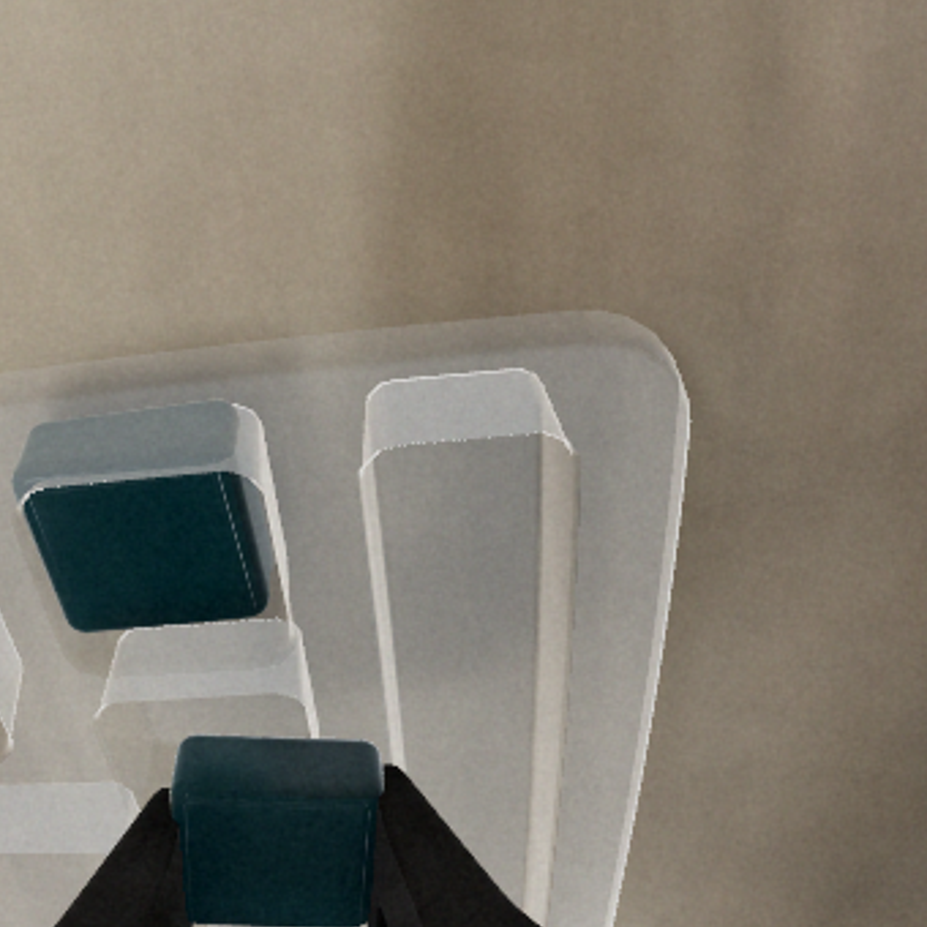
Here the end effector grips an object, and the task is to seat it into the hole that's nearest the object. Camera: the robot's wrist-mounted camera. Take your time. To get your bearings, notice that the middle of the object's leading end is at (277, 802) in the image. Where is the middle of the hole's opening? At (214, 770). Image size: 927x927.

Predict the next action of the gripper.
Swing the object's back end 11° away from the camera, pivoting on its leading end. Twist it 9° counterclockwise, as seen from its back end. Shift the object 6.9 mm left. Then push it straight in.
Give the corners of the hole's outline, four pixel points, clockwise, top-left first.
(86, 706), (304, 693), (329, 824), (138, 833)
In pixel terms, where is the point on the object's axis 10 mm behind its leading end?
(275, 870)
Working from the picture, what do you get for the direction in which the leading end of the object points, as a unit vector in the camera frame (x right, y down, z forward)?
[0.04, -0.46, 0.89]
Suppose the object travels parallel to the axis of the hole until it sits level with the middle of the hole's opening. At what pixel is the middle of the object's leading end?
(278, 775)
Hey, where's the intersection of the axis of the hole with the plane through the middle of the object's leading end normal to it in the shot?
(212, 796)
